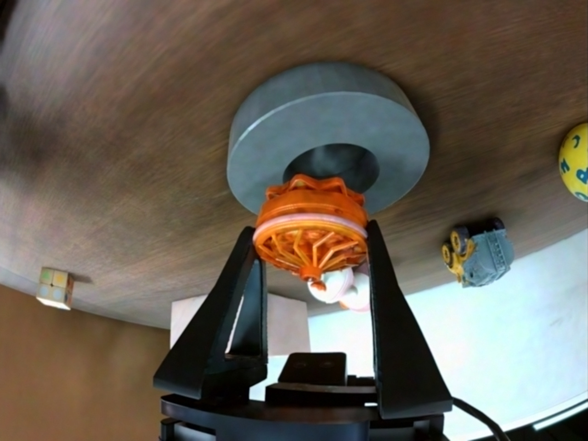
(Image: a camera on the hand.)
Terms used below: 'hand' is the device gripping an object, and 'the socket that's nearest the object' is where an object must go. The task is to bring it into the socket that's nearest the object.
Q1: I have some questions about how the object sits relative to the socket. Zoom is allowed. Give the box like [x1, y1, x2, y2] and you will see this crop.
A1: [170, 60, 460, 350]
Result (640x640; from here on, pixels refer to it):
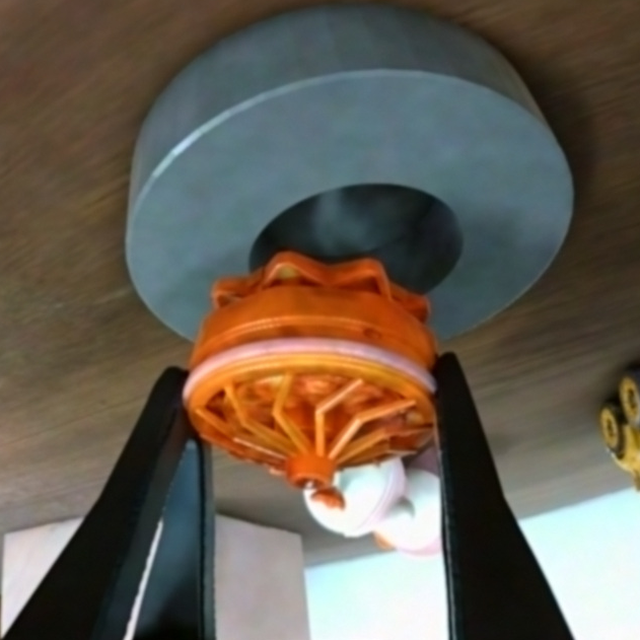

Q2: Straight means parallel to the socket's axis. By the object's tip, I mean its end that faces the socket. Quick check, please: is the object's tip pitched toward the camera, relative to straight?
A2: No

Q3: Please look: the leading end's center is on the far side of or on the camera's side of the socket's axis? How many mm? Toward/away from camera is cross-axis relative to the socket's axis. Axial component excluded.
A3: 6.4 mm to the camera's side

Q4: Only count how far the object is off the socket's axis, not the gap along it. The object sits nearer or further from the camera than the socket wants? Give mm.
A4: Nearer, 6.4 mm.

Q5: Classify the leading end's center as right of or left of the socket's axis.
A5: left

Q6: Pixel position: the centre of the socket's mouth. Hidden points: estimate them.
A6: (357, 260)

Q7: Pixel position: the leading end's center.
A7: (317, 323)

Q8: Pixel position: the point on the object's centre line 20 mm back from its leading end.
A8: (313, 406)

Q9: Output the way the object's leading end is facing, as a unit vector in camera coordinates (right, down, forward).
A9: [0.07, -0.85, 0.51]

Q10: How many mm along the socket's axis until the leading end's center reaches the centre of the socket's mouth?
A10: 19.7 mm

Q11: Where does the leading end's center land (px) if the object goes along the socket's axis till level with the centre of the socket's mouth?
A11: (306, 252)

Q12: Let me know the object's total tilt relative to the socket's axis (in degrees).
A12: 9
